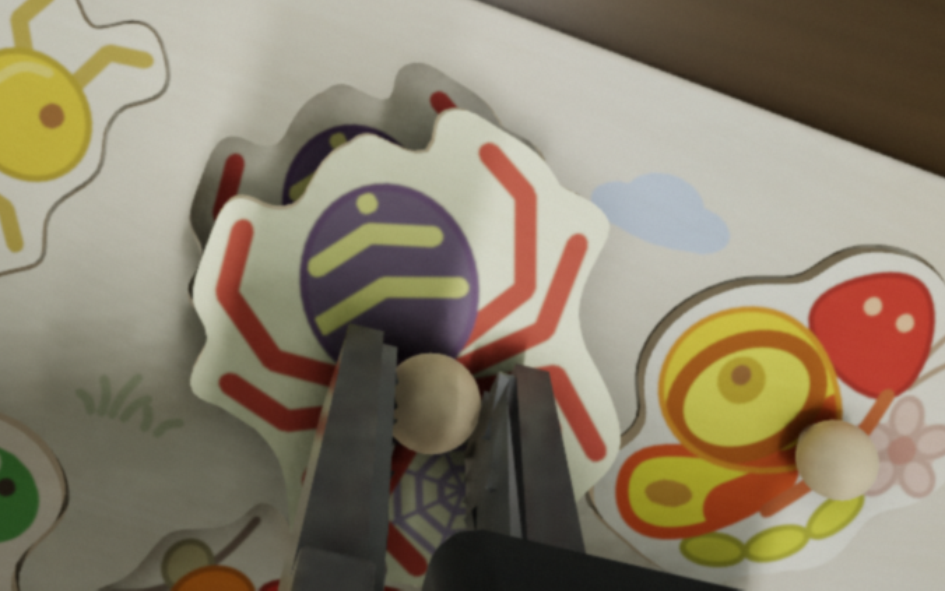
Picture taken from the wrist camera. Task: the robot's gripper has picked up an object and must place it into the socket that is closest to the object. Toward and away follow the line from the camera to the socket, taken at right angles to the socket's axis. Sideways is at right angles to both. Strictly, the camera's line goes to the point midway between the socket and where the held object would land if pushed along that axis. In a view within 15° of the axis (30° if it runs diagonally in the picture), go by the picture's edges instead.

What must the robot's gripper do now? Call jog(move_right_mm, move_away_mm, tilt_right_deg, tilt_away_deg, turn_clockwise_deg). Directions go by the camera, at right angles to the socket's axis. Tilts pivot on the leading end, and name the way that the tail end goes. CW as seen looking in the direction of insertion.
jog(-0.4, -3.1, 0, 3, 0)
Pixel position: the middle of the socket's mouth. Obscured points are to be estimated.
(383, 271)
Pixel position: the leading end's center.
(416, 348)
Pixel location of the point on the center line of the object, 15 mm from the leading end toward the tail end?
(429, 381)
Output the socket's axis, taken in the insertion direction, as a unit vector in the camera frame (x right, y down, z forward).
[-0.08, -0.16, 0.98]
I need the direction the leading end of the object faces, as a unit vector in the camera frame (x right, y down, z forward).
[-0.06, -0.11, 0.99]
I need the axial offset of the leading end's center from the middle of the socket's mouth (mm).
30 mm
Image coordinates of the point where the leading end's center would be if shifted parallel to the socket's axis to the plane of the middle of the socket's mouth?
(392, 288)
